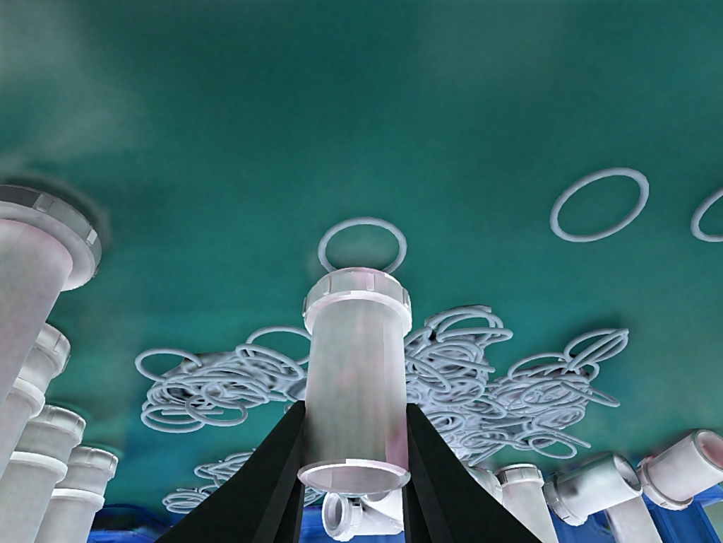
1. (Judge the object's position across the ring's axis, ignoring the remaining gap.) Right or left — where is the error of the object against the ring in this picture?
Left

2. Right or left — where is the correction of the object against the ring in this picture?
Right

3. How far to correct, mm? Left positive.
-2.1 mm

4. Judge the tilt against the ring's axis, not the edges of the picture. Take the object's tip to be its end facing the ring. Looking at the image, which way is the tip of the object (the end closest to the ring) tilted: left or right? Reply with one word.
right

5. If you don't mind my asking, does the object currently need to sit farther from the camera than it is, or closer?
closer
